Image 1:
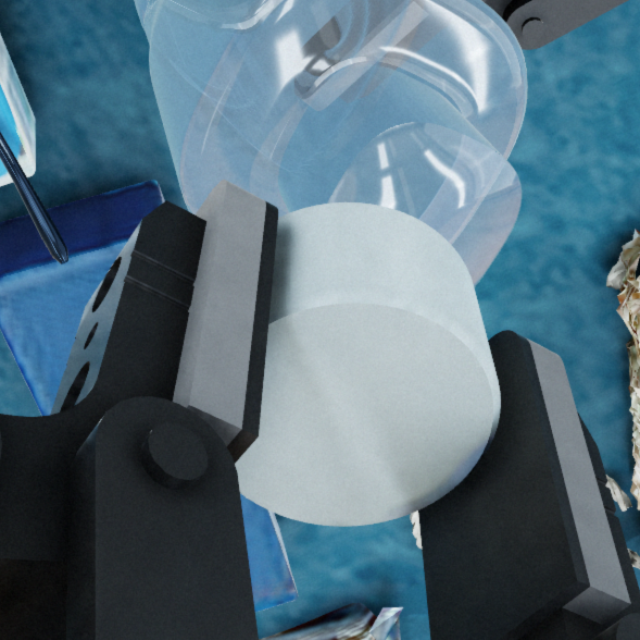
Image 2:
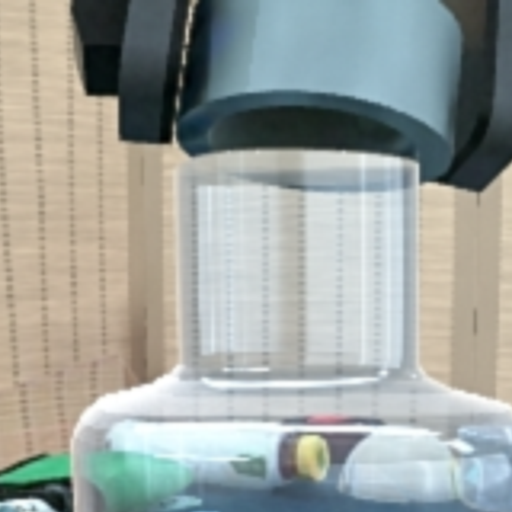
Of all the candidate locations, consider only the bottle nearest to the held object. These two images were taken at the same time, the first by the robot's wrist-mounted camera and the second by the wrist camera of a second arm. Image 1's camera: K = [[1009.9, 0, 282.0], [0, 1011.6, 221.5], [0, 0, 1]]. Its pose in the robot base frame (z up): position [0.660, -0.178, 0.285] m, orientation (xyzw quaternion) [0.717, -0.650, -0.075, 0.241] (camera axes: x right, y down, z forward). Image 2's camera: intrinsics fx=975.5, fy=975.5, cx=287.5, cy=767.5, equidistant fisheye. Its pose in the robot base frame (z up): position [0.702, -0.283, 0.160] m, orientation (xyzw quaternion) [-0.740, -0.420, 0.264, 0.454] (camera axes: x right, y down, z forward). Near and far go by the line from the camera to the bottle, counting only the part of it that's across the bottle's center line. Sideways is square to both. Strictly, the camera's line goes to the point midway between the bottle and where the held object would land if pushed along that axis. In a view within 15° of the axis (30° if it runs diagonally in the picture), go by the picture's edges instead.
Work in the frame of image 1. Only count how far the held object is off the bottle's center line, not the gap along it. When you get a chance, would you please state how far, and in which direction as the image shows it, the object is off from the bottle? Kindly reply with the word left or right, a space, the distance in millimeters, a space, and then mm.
left 14 mm
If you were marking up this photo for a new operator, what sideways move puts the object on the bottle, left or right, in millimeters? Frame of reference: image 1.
Right, 14 mm
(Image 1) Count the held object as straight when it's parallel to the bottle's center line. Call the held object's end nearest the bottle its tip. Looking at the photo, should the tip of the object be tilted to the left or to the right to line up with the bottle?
To the left.
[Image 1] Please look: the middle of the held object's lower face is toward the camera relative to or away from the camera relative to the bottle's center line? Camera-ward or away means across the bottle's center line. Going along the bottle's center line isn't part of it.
Away
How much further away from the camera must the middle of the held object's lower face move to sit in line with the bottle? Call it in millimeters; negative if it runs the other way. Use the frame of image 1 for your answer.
-3
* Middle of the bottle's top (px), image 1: [418, 226]
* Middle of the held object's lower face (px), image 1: [341, 321]
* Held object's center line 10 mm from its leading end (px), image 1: [344, 373]
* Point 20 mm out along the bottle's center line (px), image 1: [477, 307]
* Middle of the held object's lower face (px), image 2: [312, 148]
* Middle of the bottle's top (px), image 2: [292, 168]
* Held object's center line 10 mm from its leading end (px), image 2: [320, 78]
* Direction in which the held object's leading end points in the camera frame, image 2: [-0.11, 0.96, 0.26]
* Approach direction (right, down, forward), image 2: [0.01, 0.89, 0.45]
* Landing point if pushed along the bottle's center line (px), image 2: [312, 185]
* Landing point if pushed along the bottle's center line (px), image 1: [331, 301]
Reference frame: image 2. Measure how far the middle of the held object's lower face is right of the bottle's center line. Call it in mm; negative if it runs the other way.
2
